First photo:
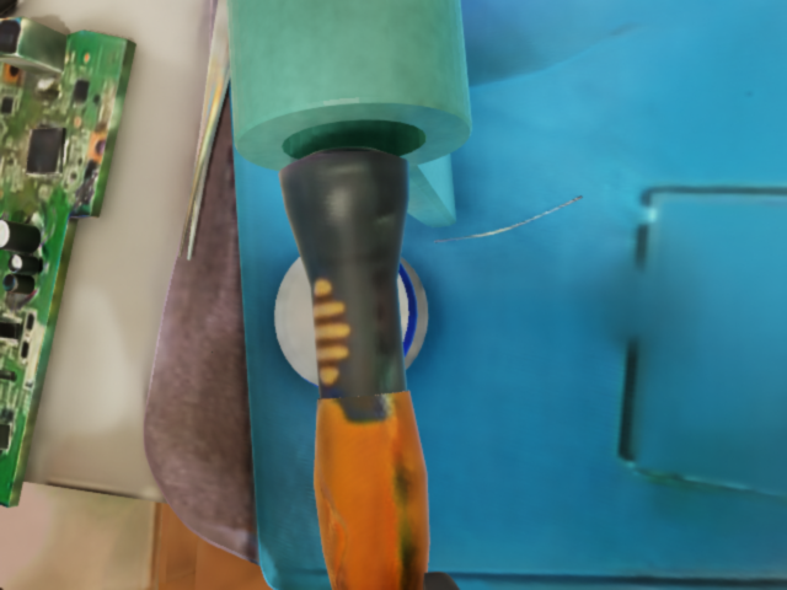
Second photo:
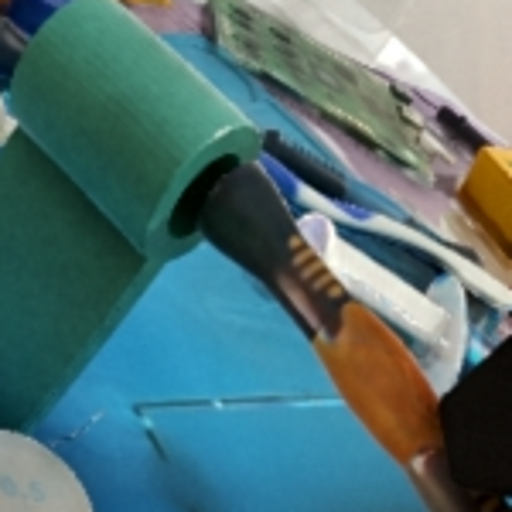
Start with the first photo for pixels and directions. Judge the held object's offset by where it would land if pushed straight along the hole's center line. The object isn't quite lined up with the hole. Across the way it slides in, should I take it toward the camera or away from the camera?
away
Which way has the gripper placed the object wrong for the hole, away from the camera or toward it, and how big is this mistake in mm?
Toward the camera, 3.2 mm.
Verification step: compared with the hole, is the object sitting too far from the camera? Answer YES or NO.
NO
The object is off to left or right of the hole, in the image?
Left
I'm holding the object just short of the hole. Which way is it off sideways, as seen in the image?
Left.
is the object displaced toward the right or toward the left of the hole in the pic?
toward the left
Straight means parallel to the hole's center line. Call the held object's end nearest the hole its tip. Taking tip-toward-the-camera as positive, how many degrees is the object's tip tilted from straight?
2 degrees
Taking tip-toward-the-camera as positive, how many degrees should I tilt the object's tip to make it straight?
-2 degrees
